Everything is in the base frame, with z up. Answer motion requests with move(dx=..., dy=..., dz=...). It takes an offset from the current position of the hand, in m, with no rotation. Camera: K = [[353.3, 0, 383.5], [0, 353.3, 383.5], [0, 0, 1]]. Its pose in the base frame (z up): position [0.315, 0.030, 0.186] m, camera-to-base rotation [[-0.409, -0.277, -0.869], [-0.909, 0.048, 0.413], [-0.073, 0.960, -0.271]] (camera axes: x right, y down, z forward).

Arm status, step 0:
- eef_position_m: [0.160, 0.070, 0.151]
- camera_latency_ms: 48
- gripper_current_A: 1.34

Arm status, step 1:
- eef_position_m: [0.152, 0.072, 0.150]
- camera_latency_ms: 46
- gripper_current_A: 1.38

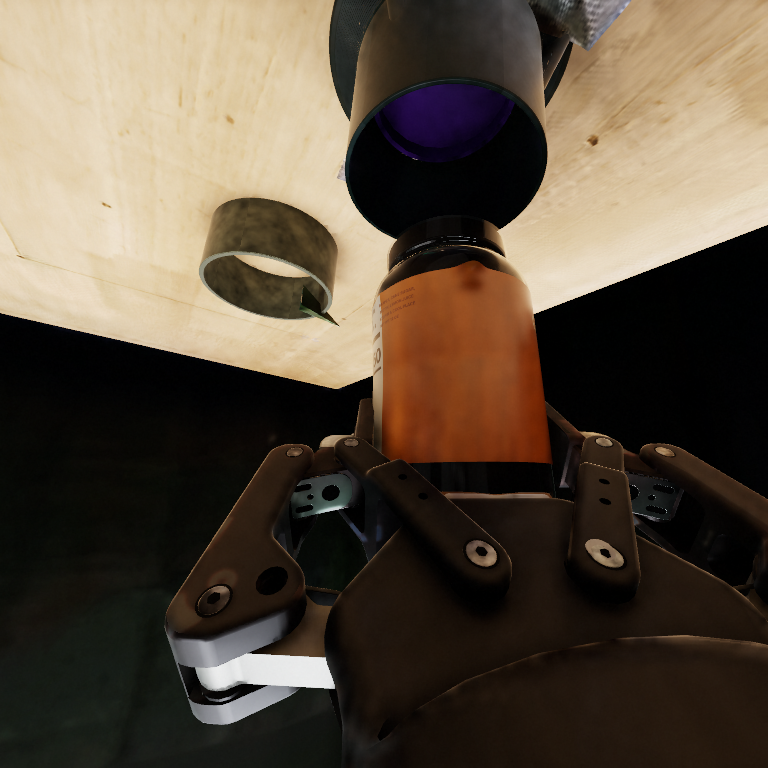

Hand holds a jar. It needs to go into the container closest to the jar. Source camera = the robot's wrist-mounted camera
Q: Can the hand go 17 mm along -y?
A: move(dx=0.000, dy=-0.017, dz=0.000)
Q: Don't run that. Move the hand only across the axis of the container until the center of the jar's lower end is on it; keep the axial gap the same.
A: move(dx=0.031, dy=-0.006, dz=0.000)
